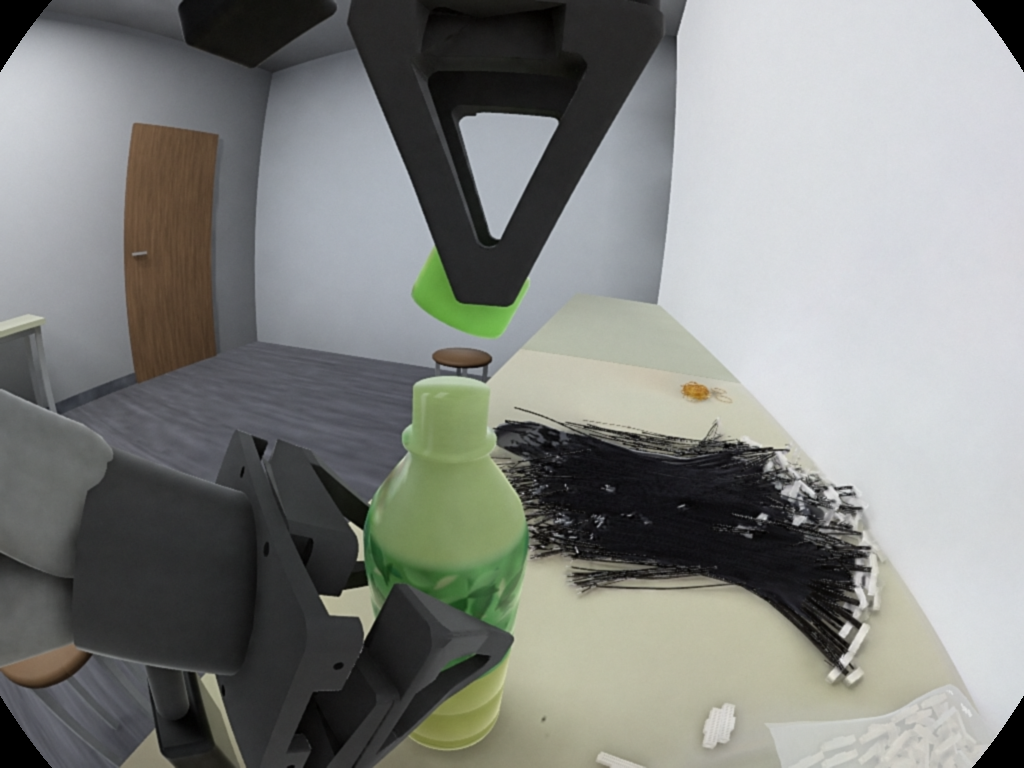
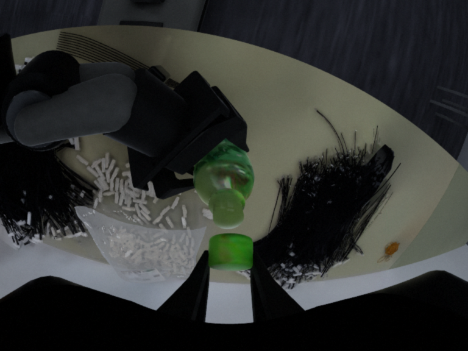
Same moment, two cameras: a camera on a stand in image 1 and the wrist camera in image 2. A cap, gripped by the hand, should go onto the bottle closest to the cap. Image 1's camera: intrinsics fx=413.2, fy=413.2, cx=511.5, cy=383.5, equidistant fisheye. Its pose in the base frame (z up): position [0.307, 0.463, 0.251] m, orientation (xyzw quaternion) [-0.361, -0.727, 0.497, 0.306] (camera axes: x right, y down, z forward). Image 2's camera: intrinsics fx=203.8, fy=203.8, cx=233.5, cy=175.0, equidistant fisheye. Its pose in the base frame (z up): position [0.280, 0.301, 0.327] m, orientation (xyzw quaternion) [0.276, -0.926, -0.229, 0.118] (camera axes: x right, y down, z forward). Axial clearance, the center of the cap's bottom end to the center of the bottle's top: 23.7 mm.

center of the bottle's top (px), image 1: (451, 387)
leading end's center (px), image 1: (457, 312)
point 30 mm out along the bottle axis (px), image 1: (456, 291)
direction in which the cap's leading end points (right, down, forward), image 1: [-0.47, 0.81, 0.36]
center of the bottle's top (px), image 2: (228, 218)
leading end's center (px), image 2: (230, 240)
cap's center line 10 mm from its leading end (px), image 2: (230, 254)
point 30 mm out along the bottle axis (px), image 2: (231, 247)
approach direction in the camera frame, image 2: [-0.09, -0.49, 0.87]
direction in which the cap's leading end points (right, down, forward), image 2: [0.01, -0.79, 0.61]
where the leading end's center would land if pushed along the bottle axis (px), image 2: (228, 218)
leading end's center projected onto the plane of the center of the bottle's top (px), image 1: (453, 387)
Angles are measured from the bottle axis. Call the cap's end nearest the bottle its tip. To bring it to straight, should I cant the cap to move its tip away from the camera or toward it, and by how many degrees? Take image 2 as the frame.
Tip away from the camera, 23°
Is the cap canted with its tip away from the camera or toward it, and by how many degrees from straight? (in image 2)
Tip toward the camera, 23°
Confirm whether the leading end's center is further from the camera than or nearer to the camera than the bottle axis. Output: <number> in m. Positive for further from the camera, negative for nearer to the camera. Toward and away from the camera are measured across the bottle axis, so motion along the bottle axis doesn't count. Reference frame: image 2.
0.000
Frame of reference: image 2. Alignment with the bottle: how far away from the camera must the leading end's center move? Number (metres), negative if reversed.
0.000
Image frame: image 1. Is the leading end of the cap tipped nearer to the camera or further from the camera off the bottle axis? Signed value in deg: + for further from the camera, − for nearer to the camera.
+8
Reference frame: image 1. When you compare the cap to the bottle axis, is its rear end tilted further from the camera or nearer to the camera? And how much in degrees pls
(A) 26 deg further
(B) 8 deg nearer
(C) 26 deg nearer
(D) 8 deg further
B
